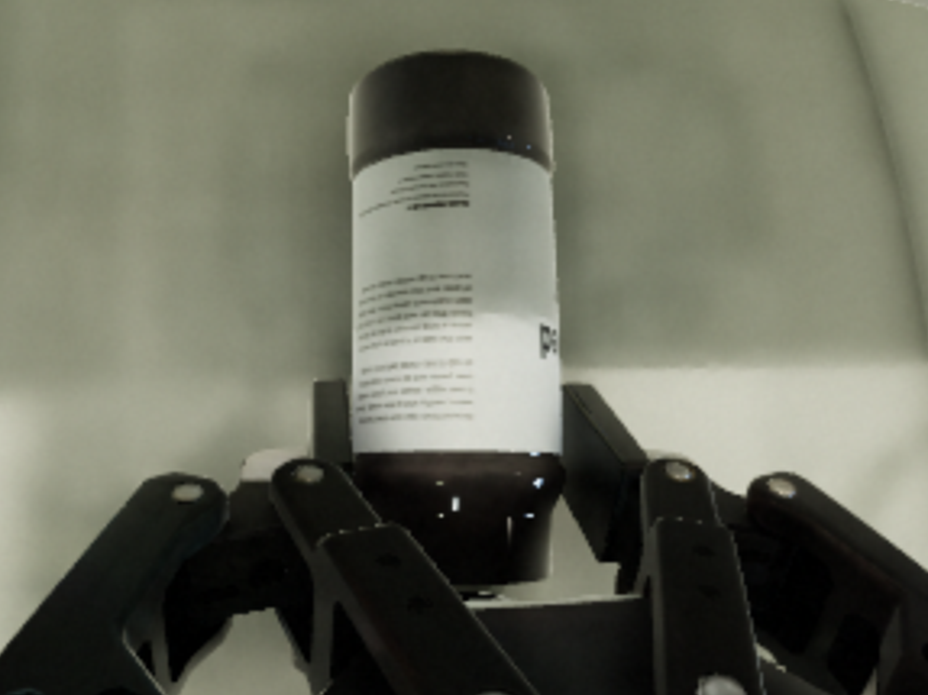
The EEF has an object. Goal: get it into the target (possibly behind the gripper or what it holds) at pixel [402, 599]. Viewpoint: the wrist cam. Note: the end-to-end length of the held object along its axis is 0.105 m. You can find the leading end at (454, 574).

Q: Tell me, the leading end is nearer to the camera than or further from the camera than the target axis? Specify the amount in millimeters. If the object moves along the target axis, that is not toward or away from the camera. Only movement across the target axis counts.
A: Can't tell exactly from this view: probably between 1.0 mm nearer and 22.0 mm further. A closer look or another angle would help.

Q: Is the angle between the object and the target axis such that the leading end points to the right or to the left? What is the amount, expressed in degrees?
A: 1° left

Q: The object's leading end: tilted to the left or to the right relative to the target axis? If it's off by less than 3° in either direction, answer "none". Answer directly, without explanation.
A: none

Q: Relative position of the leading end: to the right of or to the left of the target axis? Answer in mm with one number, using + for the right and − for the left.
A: 10.6

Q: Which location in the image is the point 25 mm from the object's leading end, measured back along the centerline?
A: (456, 452)

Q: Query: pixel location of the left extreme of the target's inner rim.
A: (302, 598)

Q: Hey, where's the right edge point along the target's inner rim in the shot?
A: (502, 598)

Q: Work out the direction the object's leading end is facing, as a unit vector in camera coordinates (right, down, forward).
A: [-0.02, 0.99, -0.12]

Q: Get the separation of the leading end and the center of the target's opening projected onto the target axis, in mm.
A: 4.8

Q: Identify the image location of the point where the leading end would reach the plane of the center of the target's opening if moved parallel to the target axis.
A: (454, 598)
